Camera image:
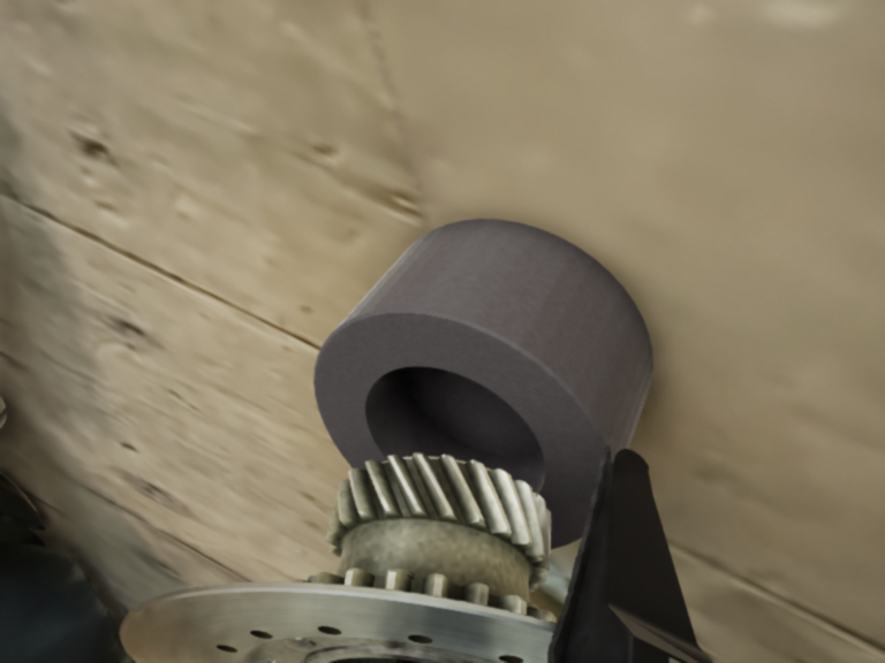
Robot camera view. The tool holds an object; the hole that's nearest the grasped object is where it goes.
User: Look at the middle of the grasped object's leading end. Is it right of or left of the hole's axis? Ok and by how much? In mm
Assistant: right, 5.4 mm
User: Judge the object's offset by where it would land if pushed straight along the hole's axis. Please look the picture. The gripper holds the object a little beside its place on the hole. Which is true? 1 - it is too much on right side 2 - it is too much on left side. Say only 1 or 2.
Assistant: 1
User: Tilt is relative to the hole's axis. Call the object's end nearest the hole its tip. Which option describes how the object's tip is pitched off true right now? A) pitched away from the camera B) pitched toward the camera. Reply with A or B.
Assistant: B
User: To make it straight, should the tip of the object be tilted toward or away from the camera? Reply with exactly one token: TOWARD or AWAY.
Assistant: AWAY
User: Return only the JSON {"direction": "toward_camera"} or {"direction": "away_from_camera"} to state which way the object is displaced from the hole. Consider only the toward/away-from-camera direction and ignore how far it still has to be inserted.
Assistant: {"direction": "toward_camera"}
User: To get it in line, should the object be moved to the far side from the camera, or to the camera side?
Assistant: To the far side from the camera, 5.5 mm.
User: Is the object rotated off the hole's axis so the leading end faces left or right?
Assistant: left
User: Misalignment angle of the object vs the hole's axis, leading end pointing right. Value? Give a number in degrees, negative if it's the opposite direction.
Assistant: -19
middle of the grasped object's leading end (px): [444, 501]
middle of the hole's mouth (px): [451, 443]
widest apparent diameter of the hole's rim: 197 px
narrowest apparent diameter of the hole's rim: 120 px
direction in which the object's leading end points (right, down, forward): [0.14, -0.76, 0.63]
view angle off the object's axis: 64°
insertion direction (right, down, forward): [0.42, -0.58, 0.70]
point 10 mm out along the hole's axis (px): [434, 472]
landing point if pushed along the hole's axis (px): [477, 443]
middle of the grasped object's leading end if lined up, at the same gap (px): [417, 500]
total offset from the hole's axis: 7.7 mm
